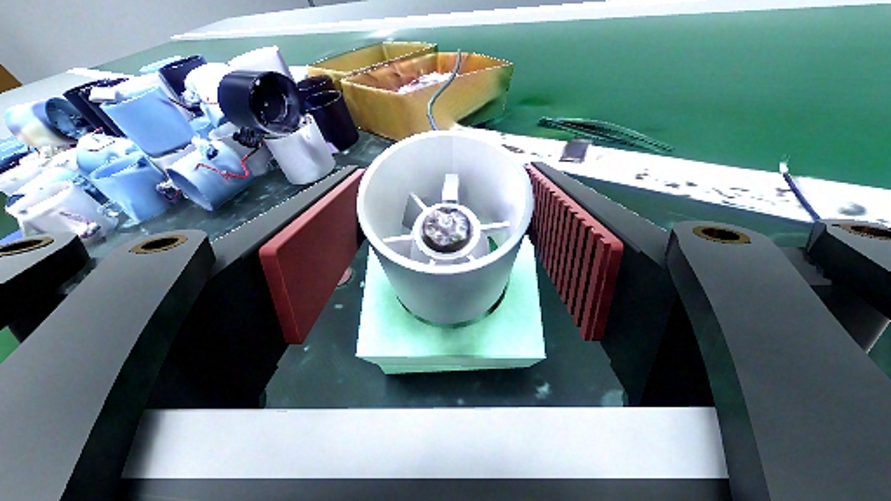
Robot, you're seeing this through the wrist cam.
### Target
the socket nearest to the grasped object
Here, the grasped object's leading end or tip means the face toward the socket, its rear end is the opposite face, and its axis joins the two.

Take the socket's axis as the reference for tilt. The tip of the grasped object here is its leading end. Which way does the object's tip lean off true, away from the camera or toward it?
Toward
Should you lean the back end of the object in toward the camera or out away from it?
toward
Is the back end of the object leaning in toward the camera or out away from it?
away
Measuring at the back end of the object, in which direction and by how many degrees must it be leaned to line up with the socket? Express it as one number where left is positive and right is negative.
+2°
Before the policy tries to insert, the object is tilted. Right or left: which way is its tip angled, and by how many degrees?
Left, 2 degrees
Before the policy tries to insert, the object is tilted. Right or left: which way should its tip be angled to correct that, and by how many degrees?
Right, 2 degrees
